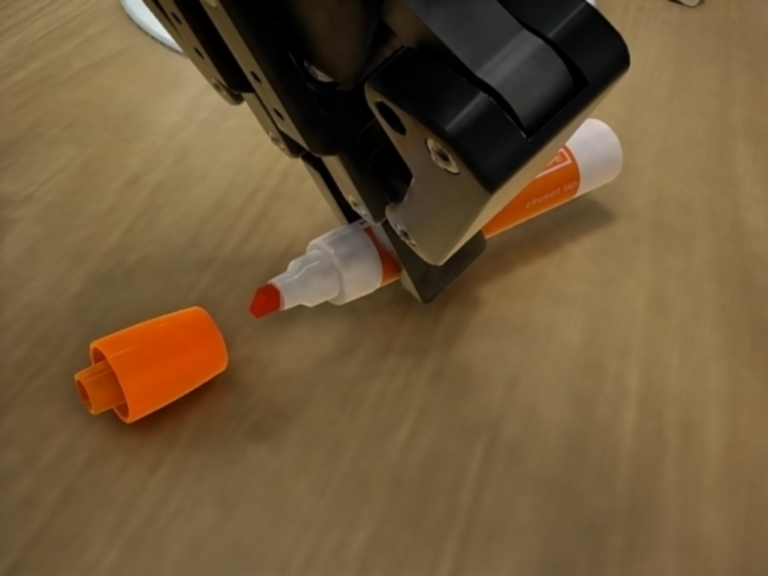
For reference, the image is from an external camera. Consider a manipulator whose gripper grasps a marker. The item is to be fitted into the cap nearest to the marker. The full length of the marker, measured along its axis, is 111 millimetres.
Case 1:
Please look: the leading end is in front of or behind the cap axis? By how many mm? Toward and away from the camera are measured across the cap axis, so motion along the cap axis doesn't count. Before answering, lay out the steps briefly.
Leading end at (252, 309), cap at (210, 338)
Gap along the axis ≈ 10.6 mm
Pushed straight in, it lands at (209, 328)
Its miss has a component of 3.7 px toward the viewer
Scale that way ≈ 1.52 px/mm
Offset = 3.7 / 1.52 = 2.4 mm
So: In front, 2.4 mm

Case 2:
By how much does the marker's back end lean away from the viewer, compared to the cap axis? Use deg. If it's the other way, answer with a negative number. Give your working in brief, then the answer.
Leading end at (252, 309)
50 mm back along its center line: (428, 229)
If it were straight, that would be at (427, 231)
The difference has a component of 1.3 px toward the viewer
At about 2.26 px/mm, that's 1.3 / 2.26 = 0.6 mm
Its back end leans asin(0.6 / 50) = 1° that way, so its leading end points away from the viewer
So: -1

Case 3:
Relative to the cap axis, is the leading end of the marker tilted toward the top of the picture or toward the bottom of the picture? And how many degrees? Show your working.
Leading end at (252, 309)
50 mm back along its center line: (428, 229)
If it were straight, that would be at (427, 231)
The difference has a component of 1.4 px toward the top of the picture
At about 4.09 px/mm, that's 1.4 / 4.09 = 0.3 mm
Its back end leans asin(0.3 / 50) = 0° that way
So: 0°
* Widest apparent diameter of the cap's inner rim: 60 px
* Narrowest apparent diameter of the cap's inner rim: 19 px
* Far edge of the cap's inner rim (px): (201, 341)
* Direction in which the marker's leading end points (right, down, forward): [-0.79, 0.38, -0.48]
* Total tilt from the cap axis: 1°
